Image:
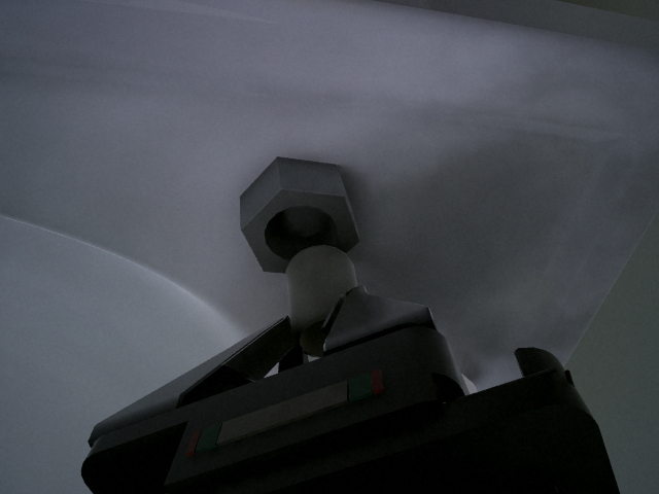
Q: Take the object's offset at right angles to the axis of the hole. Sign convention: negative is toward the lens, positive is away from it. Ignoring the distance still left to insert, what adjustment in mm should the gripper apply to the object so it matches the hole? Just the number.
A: -13.8

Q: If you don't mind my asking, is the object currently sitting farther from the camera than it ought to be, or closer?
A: farther

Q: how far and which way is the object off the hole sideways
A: 4.3 mm right

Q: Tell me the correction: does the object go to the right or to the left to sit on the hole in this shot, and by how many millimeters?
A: To the left, 4.3 millimeters
